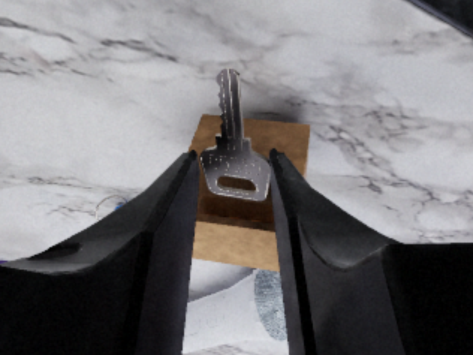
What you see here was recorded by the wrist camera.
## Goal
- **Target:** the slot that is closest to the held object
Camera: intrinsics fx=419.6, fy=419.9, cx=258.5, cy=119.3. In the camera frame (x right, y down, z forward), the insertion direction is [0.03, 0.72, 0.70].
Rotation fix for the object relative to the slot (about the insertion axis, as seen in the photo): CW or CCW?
CCW
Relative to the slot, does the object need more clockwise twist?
No.
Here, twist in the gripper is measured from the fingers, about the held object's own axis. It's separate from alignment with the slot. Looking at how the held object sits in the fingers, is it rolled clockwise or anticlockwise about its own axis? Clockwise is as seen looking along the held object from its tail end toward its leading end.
Clockwise
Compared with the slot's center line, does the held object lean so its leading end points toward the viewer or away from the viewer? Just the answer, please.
Toward
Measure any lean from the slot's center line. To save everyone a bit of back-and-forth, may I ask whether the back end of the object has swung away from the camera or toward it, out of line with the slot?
Away
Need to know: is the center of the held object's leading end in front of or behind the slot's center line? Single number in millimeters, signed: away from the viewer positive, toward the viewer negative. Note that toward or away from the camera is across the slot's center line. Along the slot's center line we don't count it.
0.5
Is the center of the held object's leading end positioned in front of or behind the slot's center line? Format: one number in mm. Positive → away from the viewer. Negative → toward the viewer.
0.5
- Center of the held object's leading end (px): (237, 196)
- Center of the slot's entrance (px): (239, 209)
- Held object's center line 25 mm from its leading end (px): (233, 140)
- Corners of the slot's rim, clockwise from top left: (202, 195), (281, 206), (278, 224), (196, 213)
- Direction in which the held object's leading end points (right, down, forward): [0.04, 0.85, 0.53]
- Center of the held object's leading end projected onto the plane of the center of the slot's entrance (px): (239, 208)
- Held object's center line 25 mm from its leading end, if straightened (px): (232, 151)
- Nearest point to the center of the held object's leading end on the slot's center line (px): (237, 197)
